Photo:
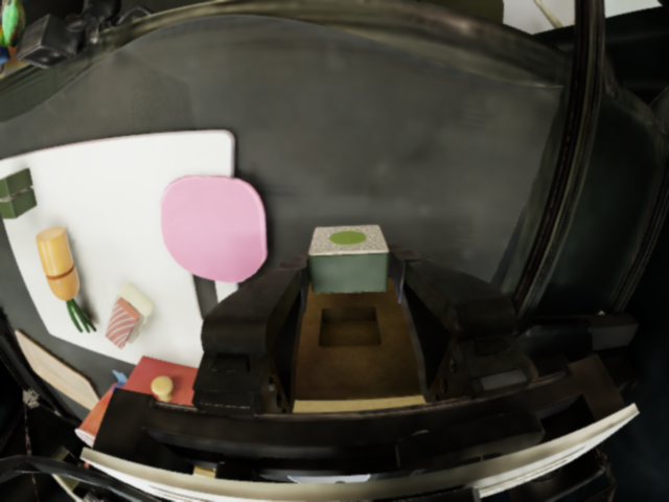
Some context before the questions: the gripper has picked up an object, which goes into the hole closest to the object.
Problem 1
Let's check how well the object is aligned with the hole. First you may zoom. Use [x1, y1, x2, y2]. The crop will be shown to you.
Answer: [230, 210, 420, 400]
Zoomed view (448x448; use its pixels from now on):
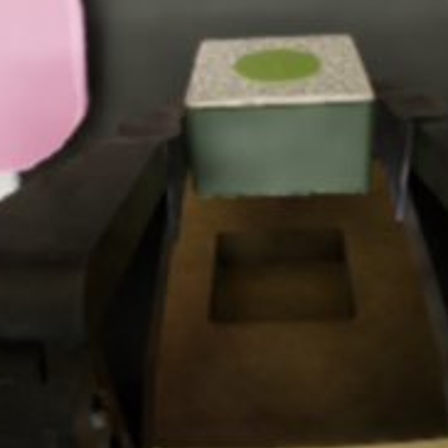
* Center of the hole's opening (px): (280, 273)
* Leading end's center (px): (280, 148)
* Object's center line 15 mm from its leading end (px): (278, 90)
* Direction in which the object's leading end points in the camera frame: [0.05, 0.88, 0.47]
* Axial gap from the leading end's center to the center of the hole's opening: 46.1 mm
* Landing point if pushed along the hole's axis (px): (285, 294)
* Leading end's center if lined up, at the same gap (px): (275, 129)
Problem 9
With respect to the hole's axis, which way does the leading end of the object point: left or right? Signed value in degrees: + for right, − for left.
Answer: -1
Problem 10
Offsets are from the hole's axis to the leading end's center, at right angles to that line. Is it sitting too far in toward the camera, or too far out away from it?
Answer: Too far in toward the camera
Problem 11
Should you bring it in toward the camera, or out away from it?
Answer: Out away from it
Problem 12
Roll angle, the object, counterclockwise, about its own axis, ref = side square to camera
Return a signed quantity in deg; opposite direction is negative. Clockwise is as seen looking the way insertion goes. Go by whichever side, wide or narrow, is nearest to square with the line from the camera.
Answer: 1
